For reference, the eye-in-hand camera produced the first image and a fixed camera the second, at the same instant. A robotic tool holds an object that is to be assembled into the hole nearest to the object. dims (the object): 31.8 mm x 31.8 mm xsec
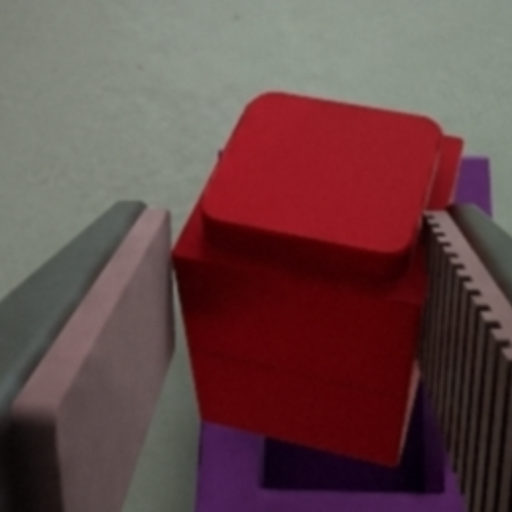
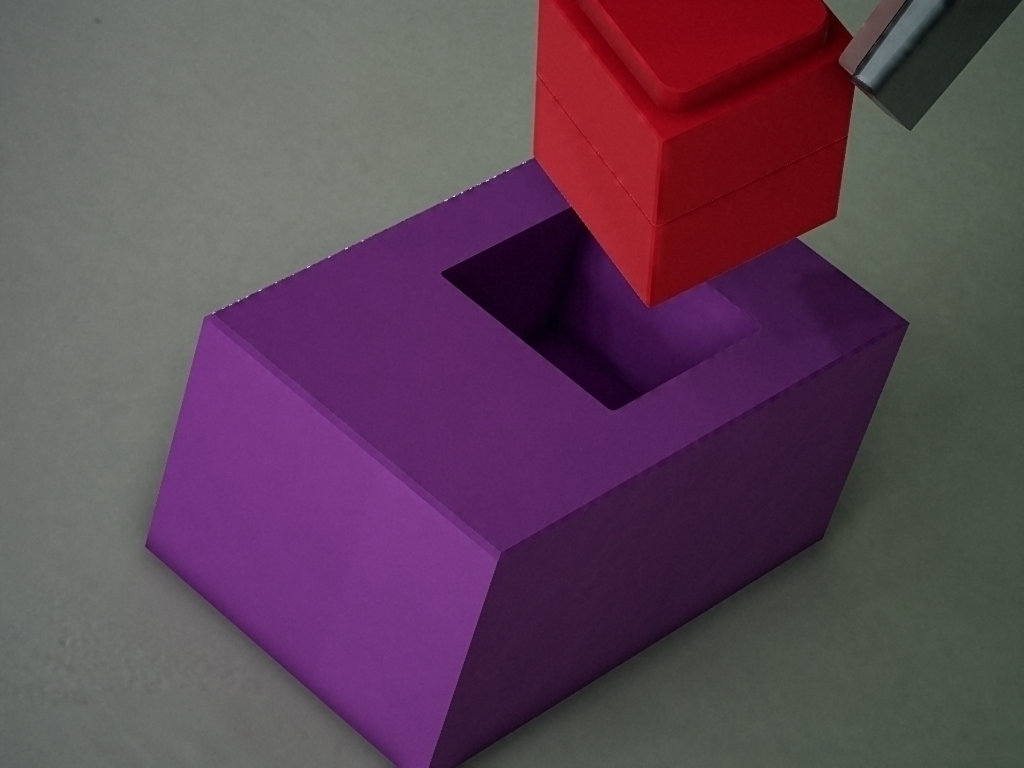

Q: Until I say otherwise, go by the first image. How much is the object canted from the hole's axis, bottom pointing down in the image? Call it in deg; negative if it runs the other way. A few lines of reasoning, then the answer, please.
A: Bottom at x=322, y=363
30 mm back along its center line: x=324, y=236
If it were straight, that would be at x=329, y=301
The difference has a component of 69.5 px up in the image
At about 6.82 px/mm, that's 69.5 / 6.82 = 10.2 mm
Its back end leans asin(10.2 / 30) = 20° that way, so its bottom points down in the image
Final answer: 20

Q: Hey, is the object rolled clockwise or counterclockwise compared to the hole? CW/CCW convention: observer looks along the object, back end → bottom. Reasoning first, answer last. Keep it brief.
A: Across its bottom, its midline runs from x=231, y=342 to x=417, y=384
Matched to the hole, that would run from x=226, y=361 to x=419, y=364
So it's rolled about 14° clockwise
Final answer: clockwise

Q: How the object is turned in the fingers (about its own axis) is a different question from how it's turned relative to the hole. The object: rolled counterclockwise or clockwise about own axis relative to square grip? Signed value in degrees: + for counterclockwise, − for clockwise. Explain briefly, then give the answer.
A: Across its bottom, its midline runs from x=231, y=342 to x=417, y=384
Square in the fingers, that would run from x=226, y=363 to x=418, y=362
So it's rolled about 16° clockwise
Final answer: -16
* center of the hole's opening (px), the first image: x=351, y=399
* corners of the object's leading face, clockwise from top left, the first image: x=259, y=274, x=435, y=310, x=397, y=468, x=199, y=420
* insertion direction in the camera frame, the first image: [0.00, 0.34, 0.94]
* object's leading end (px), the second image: x=683, y=185
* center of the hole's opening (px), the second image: x=602, y=300
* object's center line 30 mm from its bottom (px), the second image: x=695, y=53
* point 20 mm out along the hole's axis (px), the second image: x=638, y=196
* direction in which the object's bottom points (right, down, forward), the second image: [-0.02, 0.56, 0.83]
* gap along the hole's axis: 26.5 mm
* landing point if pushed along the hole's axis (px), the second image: x=635, y=324
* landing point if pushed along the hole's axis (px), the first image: x=318, y=400

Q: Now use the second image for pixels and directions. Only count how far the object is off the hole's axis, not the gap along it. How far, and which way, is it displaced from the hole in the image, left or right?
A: 5.7 mm right

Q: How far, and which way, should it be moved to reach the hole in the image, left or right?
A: 5.7 mm left
